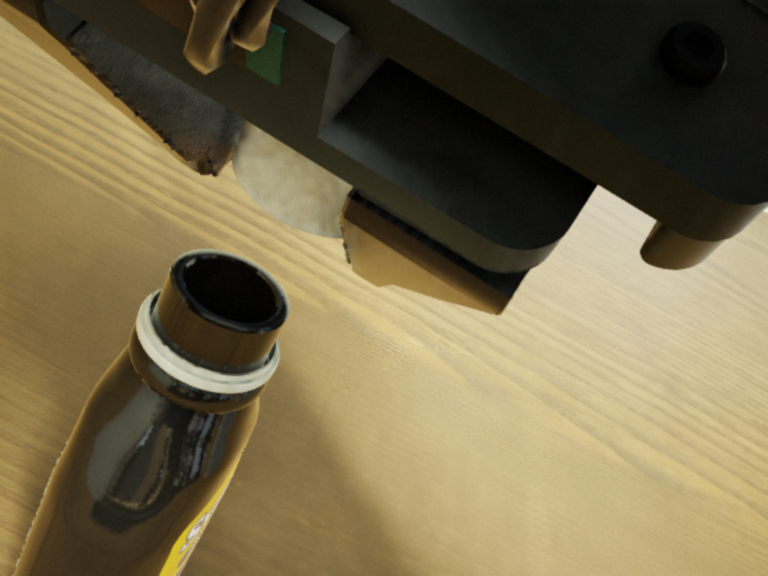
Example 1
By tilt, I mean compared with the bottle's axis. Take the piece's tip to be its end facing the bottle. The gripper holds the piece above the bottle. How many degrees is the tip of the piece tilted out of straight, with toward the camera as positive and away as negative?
-7°
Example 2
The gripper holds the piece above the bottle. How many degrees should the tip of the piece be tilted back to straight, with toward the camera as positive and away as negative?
+7°
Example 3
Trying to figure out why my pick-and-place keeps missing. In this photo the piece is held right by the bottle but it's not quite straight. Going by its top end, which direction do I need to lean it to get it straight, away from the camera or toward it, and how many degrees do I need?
Away from the camera, 7°
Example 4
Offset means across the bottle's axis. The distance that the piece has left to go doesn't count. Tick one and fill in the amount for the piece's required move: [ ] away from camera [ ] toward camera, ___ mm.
Away from camera, 1.6 mm
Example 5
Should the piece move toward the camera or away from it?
away
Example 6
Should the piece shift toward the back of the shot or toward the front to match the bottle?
Toward the back
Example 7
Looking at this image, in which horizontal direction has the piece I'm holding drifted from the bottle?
To the right.
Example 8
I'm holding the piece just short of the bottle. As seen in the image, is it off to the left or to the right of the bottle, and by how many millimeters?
To the right, 5.0 mm
